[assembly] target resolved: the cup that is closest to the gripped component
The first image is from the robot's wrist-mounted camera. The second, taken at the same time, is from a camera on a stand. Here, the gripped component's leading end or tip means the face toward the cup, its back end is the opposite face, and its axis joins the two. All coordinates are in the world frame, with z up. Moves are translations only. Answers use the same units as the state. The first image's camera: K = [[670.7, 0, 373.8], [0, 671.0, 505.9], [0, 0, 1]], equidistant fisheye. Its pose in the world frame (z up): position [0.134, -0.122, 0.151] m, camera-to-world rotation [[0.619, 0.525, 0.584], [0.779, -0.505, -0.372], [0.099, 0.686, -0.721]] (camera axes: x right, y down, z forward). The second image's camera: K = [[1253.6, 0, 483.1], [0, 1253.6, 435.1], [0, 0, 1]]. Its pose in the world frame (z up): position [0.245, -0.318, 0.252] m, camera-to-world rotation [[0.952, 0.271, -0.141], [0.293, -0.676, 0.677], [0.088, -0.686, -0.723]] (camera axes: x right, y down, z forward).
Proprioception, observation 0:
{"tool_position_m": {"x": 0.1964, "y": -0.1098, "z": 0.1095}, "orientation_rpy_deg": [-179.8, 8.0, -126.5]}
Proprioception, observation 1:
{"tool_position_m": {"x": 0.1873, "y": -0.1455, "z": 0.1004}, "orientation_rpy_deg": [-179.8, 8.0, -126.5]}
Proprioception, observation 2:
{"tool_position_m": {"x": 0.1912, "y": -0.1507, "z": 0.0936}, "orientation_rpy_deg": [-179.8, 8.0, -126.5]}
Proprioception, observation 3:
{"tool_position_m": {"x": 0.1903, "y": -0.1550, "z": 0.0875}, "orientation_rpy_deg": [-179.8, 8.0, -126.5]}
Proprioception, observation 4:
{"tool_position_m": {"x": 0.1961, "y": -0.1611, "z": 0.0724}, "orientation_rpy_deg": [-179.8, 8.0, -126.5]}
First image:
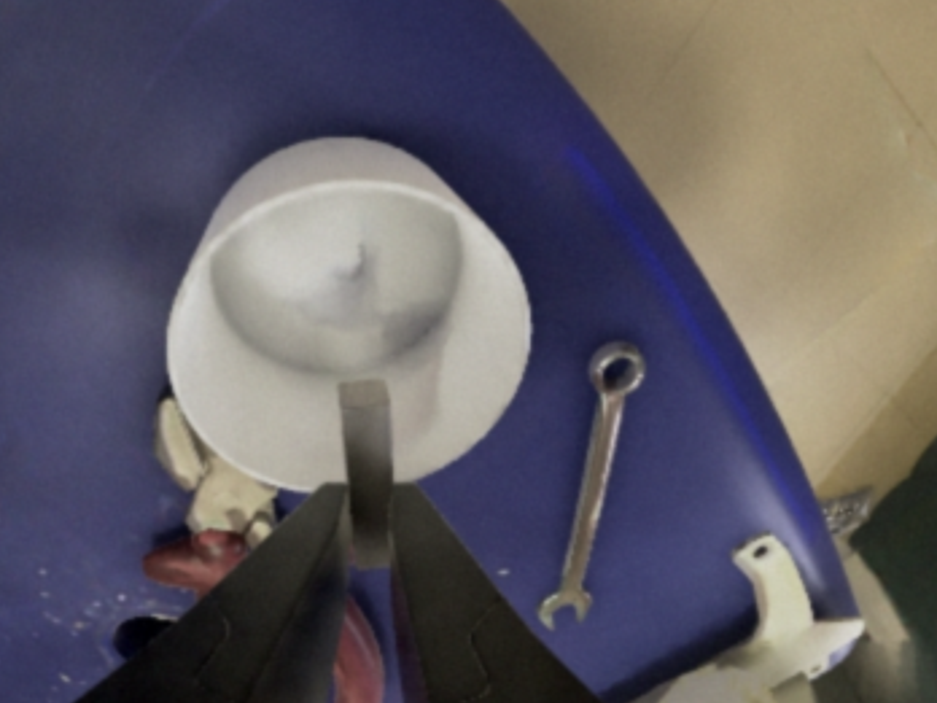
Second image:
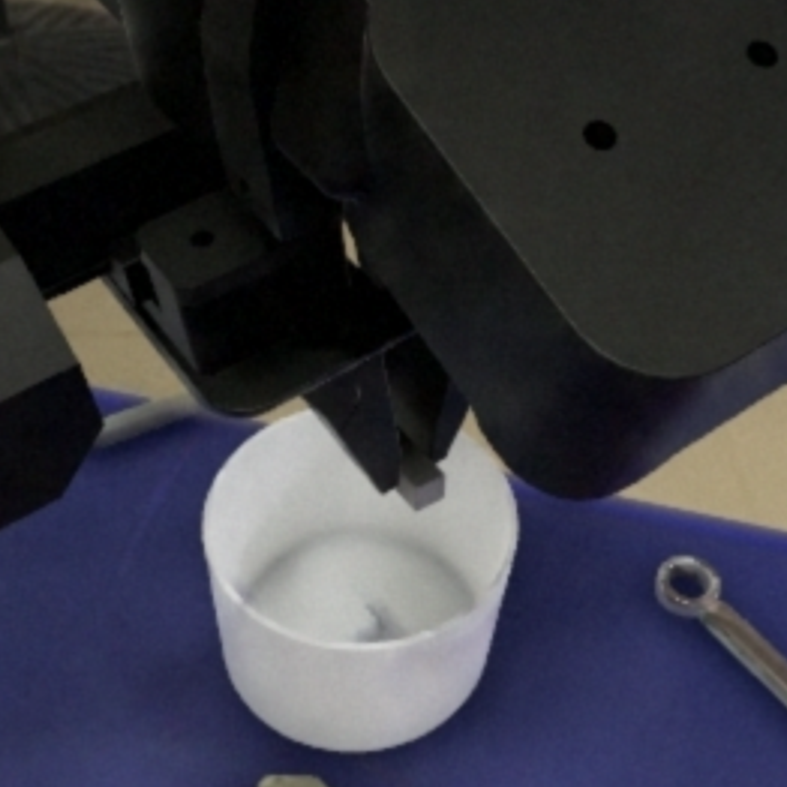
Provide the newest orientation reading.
[-179.8, 8.0, -126.5]
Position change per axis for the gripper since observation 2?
{"x": 0.0049, "y": -0.0104, "z": -0.0212}
